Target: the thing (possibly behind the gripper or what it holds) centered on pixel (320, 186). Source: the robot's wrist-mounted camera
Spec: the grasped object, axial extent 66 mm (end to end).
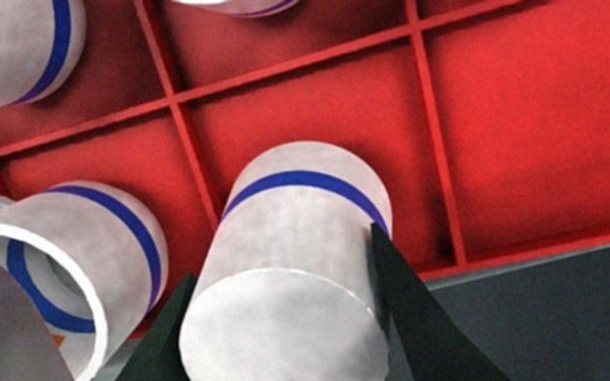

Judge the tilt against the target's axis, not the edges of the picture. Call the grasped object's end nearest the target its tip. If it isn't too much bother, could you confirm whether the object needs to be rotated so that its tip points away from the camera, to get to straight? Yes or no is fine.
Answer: Yes
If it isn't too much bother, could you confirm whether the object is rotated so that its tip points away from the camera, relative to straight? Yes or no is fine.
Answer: No
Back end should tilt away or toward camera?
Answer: toward
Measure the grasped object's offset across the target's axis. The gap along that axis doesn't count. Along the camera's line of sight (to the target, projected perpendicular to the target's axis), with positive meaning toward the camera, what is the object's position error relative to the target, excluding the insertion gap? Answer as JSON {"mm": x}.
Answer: {"mm": -9.3}
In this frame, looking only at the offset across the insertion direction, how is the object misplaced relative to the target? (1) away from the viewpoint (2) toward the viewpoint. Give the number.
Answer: 1
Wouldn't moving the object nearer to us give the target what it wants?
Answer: Yes
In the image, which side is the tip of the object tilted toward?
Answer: Left
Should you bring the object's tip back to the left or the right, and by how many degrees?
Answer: The right, 3.7°
